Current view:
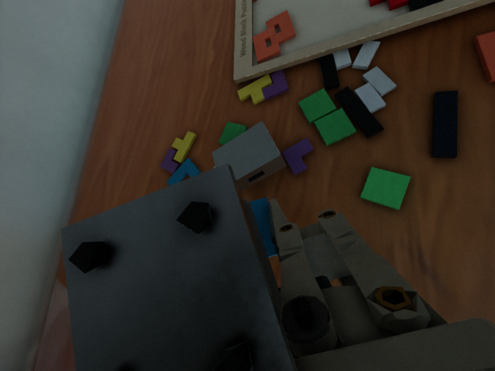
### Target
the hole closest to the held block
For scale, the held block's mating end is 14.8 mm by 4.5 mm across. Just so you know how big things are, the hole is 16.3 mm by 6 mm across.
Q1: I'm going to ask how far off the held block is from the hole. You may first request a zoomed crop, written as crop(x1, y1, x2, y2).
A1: crop(220, 160, 340, 280)
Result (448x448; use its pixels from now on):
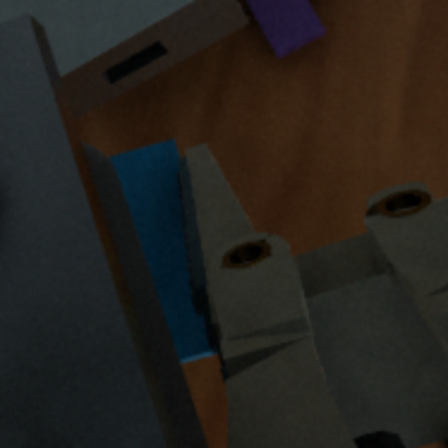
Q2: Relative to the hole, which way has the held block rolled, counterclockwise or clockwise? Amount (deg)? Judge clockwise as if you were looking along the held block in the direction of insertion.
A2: clockwise, 19°
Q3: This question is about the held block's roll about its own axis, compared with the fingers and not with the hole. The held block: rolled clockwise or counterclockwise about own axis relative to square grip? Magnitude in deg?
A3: clockwise, 10°
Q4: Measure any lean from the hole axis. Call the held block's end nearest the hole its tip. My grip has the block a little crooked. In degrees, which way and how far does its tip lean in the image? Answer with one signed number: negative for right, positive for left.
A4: -4°
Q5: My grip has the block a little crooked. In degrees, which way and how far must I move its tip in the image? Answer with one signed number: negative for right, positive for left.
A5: 4°
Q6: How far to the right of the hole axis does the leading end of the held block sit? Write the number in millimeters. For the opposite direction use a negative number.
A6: -5.6
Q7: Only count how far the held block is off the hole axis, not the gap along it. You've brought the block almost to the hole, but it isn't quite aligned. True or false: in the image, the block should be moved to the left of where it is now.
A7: False
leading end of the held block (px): (142, 151)
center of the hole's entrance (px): (134, 63)
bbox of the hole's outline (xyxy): [99, 40, 168, 84]
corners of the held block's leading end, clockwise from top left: (109, 156), (174, 138), (174, 146), (111, 164)
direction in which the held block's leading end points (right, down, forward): [-0.23, -0.83, 0.51]
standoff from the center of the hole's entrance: 23.1 mm
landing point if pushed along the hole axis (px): (112, 71)
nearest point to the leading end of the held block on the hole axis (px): (166, 142)
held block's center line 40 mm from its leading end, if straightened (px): (207, 324)
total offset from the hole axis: 5.6 mm
